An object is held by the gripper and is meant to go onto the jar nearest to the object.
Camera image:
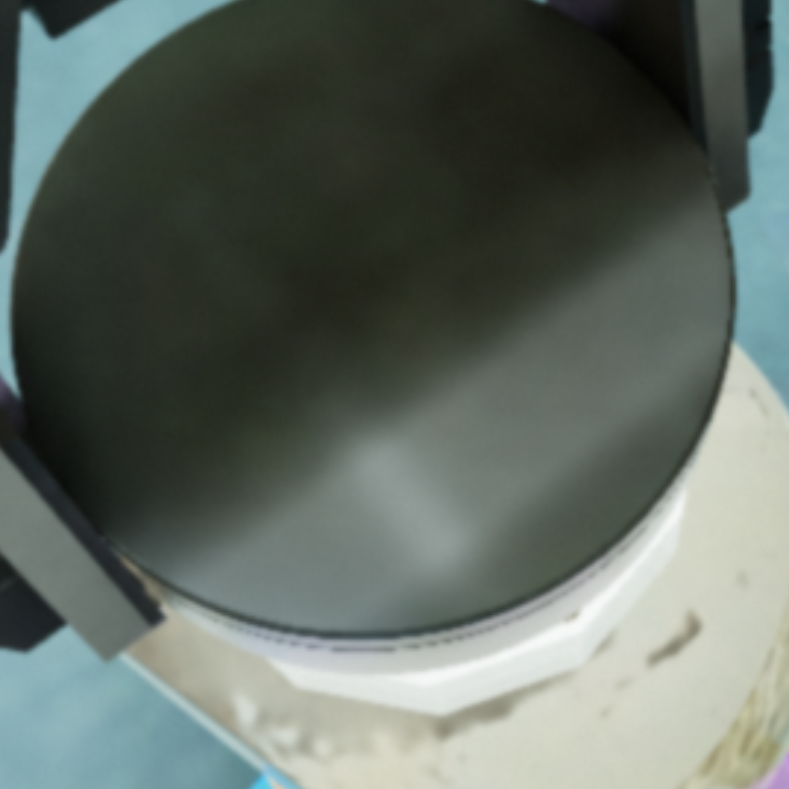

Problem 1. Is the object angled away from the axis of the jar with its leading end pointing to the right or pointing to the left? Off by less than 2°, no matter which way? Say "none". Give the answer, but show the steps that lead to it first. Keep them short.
Leading end at (385, 337)
10 mm back along its center line: (377, 298)
If it were straight, that would be at (374, 293)
The difference has a component of 1.6 px to the right
At about 10.76 px/mm, that's 1.6 / 10.76 = 0.1 mm
Its top leans asin(0.1 / 10) = 1° that way, so its leading end points to the left
Final answer: none

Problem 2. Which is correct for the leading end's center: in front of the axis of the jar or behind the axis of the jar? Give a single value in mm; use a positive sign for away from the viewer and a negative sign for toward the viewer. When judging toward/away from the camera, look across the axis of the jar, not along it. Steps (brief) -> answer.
Leading end at (385, 337), jar at (415, 393)
Gap along the axis ≈ 7.6 mm
Pushed straight on, it lands at (392, 368)
Its miss has a component of 29.2 px away from the viewer
Scale that way ≈ 8.96 px/mm
Offset = 29.2 / 8.96 = 3.3 mm
Final answer: 3.3

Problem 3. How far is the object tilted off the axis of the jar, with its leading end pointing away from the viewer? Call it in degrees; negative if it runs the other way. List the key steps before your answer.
If it were straight, the object would be seen about 25° from end-on
It's seen about 22° from end-on
Its top leans 25 - 22 = 3° toward the viewer, so its leading end points away from the viewer
Final answer: 3
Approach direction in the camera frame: [0.06, 0.48, 0.87]
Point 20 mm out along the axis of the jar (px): (396, 308)
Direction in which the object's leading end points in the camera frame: [0.03, 0.43, 0.90]
